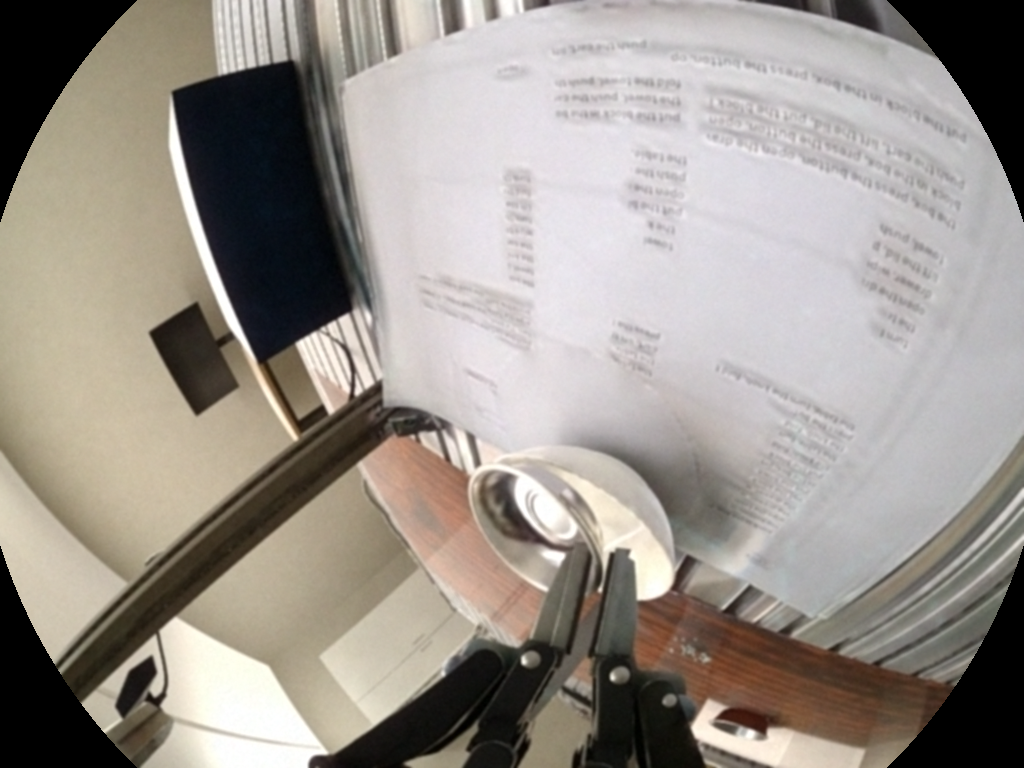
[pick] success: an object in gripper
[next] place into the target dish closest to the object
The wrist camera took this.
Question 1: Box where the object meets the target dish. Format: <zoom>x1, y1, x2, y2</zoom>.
<zoom>330, 210, 820, 700</zoom>
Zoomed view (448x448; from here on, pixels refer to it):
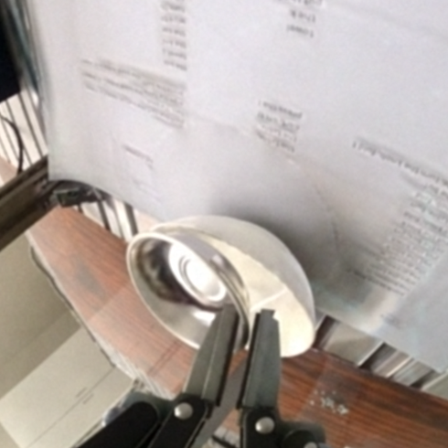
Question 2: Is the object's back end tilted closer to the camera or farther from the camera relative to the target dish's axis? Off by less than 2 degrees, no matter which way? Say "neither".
Closer
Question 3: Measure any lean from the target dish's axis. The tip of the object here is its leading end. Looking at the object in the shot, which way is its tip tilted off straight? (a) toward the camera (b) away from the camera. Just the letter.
b
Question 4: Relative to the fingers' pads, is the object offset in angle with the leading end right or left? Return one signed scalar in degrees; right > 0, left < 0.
+24.9
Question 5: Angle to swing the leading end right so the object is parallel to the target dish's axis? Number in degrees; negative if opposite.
-5.7
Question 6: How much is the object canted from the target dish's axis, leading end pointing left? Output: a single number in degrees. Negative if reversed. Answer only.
-5.7
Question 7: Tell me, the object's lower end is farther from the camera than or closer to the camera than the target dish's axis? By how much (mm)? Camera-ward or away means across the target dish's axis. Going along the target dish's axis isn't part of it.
Closer, 23.5 mm
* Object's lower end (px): (204, 278)
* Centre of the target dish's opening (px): (221, 299)
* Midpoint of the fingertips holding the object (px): (247, 317)
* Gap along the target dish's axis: 7.7 mm
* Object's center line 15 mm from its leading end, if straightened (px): (182, 303)
